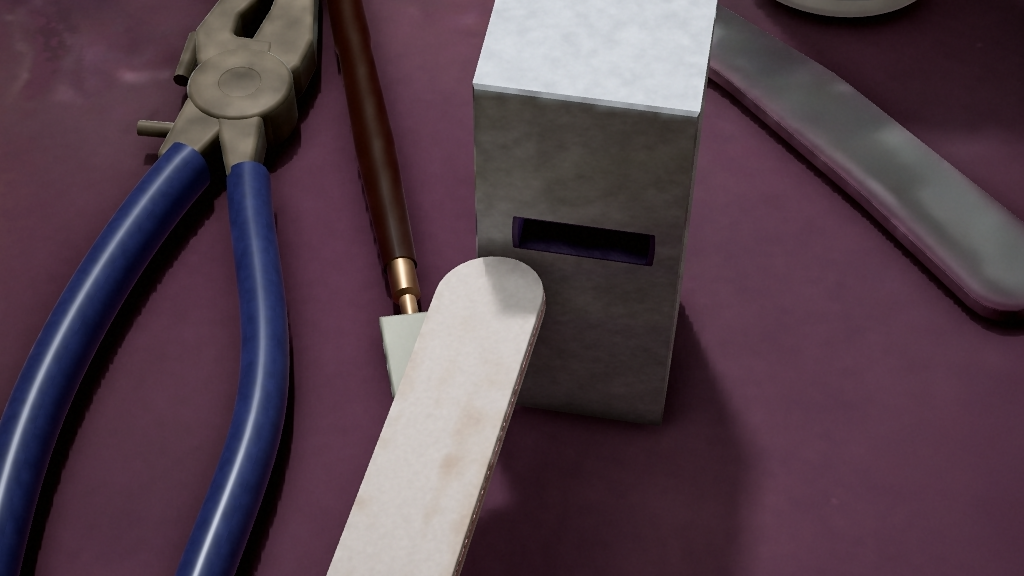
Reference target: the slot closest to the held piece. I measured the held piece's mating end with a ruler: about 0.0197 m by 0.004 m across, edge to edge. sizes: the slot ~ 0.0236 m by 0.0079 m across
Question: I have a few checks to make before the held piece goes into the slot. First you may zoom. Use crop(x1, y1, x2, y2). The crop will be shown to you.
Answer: crop(260, 150, 680, 570)
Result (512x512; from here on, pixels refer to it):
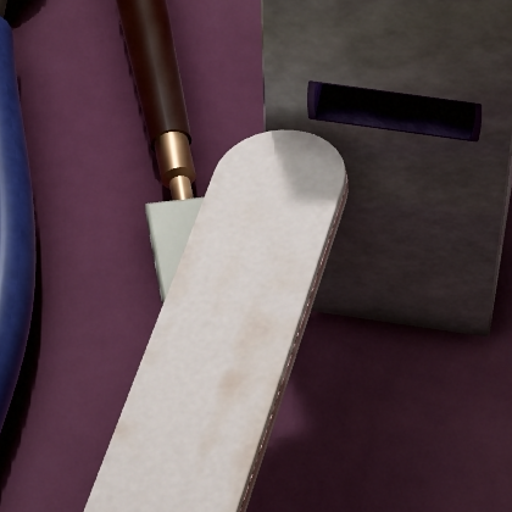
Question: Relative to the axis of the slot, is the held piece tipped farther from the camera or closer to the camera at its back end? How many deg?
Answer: Closer, 1°
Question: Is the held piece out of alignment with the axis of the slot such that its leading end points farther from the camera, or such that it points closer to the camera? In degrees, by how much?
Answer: Farther, 1°
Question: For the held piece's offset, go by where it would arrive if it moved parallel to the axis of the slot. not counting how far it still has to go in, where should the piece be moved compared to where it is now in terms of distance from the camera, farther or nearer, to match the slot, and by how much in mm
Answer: nearer, 7.7 mm
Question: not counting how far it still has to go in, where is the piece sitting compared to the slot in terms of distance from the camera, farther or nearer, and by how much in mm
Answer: farther, 7.7 mm
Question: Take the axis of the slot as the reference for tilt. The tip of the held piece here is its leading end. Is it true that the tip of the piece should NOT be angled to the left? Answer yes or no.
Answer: no
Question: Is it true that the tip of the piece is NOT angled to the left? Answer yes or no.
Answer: yes
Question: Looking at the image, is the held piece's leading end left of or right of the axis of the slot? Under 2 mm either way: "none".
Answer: Left
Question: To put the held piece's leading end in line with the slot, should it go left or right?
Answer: Right
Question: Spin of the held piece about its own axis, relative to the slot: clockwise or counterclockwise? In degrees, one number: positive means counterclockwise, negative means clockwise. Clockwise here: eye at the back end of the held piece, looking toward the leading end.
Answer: 8
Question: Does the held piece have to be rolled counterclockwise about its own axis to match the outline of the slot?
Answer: No
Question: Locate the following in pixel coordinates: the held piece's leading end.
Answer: (297, 138)
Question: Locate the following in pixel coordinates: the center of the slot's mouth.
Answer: (393, 111)
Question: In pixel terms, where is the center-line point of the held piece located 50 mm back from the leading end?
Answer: (200, 410)
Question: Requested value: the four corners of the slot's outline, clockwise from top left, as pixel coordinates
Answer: (314, 82), (476, 104), (472, 140), (313, 118)
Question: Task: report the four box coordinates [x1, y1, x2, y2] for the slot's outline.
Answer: [313, 82, 476, 140]
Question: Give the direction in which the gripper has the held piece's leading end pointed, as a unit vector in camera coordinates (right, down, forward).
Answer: [0.25, -0.73, 0.64]
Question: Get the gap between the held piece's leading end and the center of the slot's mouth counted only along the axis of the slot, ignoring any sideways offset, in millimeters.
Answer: 2.5 mm
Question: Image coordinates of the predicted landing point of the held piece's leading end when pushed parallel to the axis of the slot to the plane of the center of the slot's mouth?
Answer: (300, 125)
